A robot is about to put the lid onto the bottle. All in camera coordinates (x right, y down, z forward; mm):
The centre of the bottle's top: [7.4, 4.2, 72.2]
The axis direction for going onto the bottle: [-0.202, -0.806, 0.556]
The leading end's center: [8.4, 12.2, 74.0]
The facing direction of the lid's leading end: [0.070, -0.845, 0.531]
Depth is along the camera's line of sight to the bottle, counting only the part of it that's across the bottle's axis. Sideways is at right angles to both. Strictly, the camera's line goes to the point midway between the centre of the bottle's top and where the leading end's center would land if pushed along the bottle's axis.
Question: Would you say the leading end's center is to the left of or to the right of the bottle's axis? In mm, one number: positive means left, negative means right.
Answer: 2

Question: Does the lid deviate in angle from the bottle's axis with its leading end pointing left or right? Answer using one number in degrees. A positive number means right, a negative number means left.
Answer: 16

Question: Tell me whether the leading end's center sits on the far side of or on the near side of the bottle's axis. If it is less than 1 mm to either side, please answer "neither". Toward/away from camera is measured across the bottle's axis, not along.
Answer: far side
